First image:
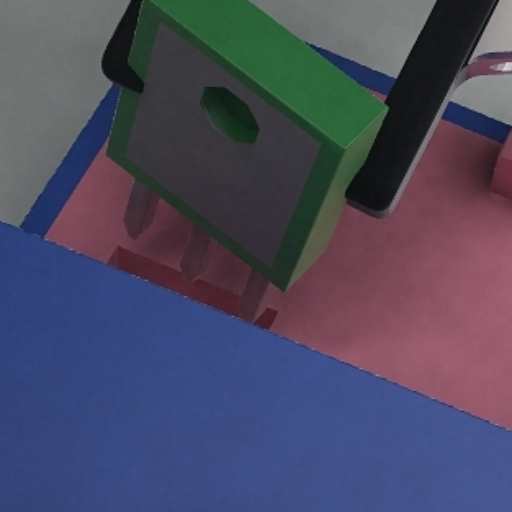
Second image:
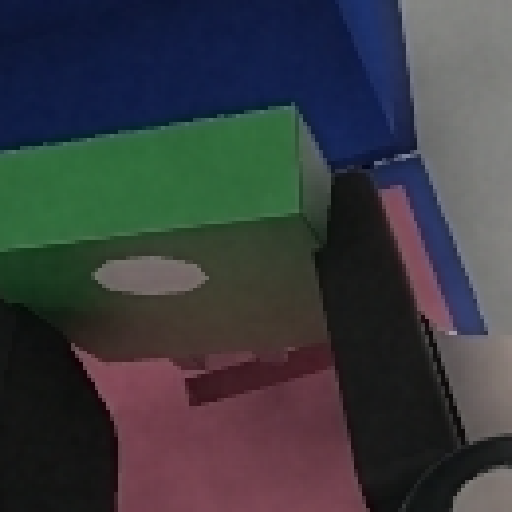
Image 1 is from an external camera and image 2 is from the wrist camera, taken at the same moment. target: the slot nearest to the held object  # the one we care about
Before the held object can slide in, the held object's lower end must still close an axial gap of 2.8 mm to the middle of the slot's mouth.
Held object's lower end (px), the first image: (189,279)
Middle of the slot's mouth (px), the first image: (191,289)
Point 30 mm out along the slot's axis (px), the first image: (193,175)
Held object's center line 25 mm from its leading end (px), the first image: (222,183)
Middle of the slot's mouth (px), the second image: (282,367)
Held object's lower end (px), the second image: (281,358)
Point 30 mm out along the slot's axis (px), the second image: (241,261)
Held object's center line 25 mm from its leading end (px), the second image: (221,298)
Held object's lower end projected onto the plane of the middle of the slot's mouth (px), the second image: (284,366)
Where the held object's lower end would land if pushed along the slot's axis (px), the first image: (189,288)

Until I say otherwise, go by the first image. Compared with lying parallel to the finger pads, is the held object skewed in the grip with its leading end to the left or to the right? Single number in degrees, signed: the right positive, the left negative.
-1

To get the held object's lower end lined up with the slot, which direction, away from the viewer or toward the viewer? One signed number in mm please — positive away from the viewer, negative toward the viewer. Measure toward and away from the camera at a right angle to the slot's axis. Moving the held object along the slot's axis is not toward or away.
-0.1

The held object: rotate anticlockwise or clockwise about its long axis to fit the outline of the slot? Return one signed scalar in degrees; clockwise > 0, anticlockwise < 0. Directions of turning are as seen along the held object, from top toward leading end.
-13

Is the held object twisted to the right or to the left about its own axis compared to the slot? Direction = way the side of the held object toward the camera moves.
Left

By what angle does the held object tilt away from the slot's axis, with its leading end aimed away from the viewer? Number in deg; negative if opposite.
-1

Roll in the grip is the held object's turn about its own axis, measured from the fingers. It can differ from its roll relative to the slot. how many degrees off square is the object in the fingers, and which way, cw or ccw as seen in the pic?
13° cw

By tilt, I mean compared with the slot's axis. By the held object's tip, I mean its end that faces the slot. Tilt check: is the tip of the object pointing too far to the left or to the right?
left

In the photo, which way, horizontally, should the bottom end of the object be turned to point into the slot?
Right
